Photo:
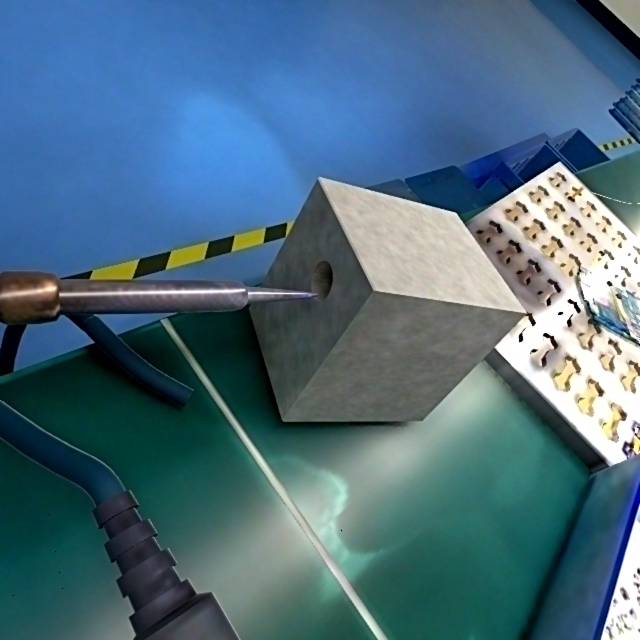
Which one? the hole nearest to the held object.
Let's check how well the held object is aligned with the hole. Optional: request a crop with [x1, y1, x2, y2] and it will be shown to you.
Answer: [230, 220, 370, 360]
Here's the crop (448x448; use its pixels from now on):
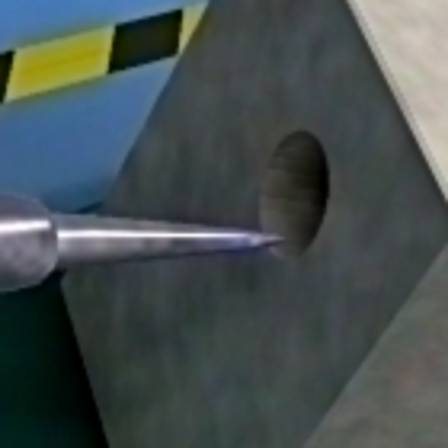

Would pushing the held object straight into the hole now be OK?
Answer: No. Tilt the held object's back end 8° up in the image and 8° closer to the camera, pivoting on its leading end. Shift the held object 4.0 mm up in the image and 2.5 mm farther from the camera. Then slide it straight in.

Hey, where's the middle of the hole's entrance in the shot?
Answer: [293, 195]

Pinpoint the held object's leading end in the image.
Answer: [283, 239]

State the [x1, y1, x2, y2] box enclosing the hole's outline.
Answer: [259, 130, 329, 259]

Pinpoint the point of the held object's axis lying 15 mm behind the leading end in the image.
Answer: [118, 241]

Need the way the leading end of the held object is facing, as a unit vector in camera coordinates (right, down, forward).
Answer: [0.93, -0.03, 0.38]

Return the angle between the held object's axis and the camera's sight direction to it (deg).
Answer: 68°

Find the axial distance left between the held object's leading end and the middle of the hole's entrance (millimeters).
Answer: 1.9 mm

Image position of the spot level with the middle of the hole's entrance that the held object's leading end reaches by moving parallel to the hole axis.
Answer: [301, 242]

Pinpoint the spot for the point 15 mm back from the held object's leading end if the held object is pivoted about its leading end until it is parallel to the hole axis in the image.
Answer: [129, 219]
